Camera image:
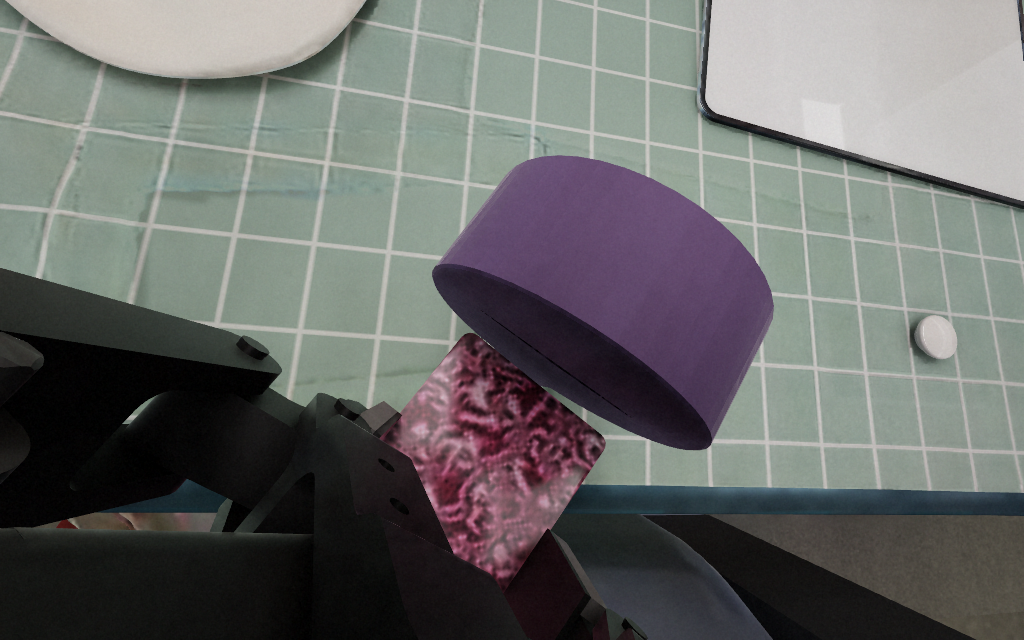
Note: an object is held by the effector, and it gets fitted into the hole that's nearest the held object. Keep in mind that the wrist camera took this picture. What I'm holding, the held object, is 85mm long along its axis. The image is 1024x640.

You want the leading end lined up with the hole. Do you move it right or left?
Right
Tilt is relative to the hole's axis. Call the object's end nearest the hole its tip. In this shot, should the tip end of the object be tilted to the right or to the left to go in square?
It should be tilted to the left.
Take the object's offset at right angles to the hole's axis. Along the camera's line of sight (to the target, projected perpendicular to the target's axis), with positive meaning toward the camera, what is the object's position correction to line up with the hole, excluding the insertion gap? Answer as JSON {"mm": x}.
{"mm": 4.6}
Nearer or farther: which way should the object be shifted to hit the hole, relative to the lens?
Nearer
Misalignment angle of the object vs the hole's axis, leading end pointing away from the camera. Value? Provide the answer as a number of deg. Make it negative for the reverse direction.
-3
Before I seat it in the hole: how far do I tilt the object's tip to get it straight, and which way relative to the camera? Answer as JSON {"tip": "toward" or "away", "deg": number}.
{"tip": "away", "deg": 3}
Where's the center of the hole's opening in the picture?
[555, 364]
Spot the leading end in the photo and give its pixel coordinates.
[539, 385]
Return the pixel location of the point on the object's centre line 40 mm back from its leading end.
[457, 495]
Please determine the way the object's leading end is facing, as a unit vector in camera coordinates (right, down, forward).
[0.61, -0.77, 0.17]
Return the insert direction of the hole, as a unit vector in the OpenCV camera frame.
[0.55, -0.80, 0.24]
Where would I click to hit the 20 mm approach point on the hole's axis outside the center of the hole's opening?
[519, 421]
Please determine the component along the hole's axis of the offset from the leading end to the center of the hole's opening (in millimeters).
7.2 mm
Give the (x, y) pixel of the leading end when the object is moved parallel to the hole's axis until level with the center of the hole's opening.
[552, 365]
